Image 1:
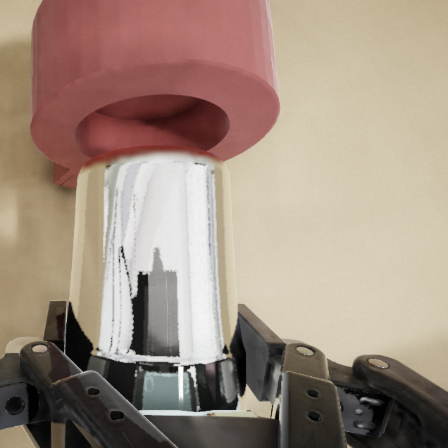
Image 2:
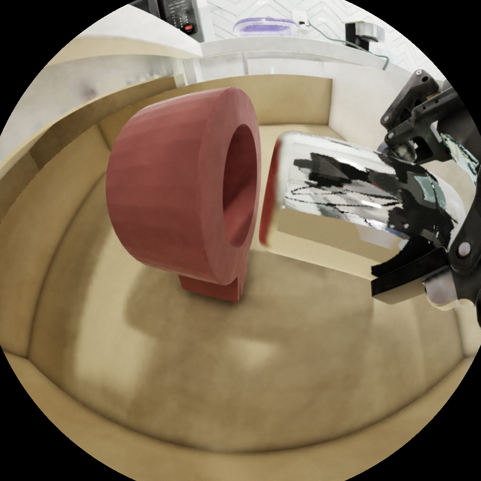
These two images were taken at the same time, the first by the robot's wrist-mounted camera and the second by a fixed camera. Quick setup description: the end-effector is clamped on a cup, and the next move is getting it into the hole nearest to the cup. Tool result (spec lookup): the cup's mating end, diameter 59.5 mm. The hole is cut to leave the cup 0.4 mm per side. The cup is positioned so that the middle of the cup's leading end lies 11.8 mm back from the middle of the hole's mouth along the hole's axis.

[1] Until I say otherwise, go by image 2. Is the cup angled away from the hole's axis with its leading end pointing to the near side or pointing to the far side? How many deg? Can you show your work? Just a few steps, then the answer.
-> If it were straight, the cup would be seen about 84° from end-on
It's seen about 87° from end-on
Its tail end leans 87 - 84 = 3° to the far side, so its leading end points to the near side
So: Near side, 3 deg
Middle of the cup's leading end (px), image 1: (151, 165)
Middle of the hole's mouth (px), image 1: (149, 137)
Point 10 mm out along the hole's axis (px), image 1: (150, 161)
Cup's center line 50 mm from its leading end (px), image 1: (150, 293)
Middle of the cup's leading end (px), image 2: (269, 188)
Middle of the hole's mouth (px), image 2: (245, 186)
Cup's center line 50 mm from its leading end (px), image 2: (365, 212)
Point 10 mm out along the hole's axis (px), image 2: (265, 188)
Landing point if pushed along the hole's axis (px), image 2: (245, 186)
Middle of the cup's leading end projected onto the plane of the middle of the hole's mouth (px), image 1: (150, 137)

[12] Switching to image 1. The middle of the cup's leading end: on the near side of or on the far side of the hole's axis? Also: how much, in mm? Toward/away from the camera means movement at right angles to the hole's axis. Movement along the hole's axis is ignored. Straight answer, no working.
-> Far side, 0.4 mm
